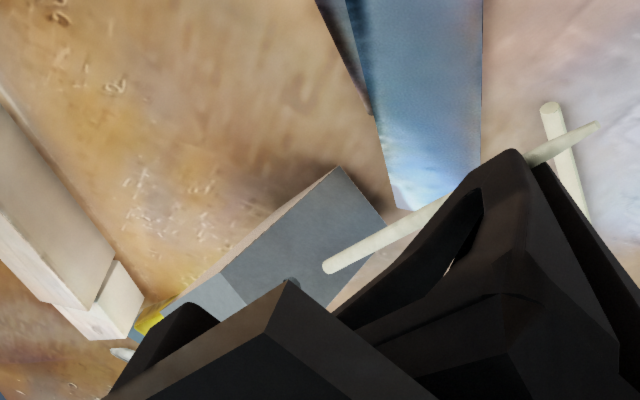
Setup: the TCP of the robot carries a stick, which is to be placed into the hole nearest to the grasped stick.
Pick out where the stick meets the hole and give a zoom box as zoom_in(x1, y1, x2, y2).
zoom_in(260, 200, 400, 340)
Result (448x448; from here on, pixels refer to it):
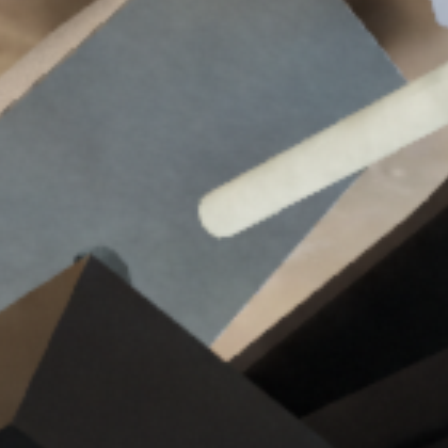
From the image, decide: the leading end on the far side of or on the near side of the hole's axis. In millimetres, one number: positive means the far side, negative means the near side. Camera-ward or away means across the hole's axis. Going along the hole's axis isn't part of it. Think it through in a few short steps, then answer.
Leading end at (218, 214), hole at (101, 278)
Gap along the axis ≈ 12.8 mm
Pushed straight in, it lands at (148, 251)
Its miss has a component of 54.2 px to the far side
Scale that way ≈ 7.64 px/mm
Offset = 54.2 / 7.64 = 7.1 mm
Final answer: 7.1
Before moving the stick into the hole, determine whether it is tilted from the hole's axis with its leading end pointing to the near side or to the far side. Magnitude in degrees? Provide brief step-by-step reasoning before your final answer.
Leading end at (218, 214)
30 mm back along its center line: (406, 114)
If it were straight, that would be at (407, 114)
The difference has a component of 1.3 px to the near side
At about 7.68 px/mm, that's 1.3 / 7.68 = 0.2 mm
Its tail end leans asin(0.2 / 30) = 0° that way
Final answer: 0 degrees
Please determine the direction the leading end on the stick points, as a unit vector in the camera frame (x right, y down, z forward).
[-0.56, 0.38, 0.74]
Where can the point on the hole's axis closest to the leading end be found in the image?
(170, 242)
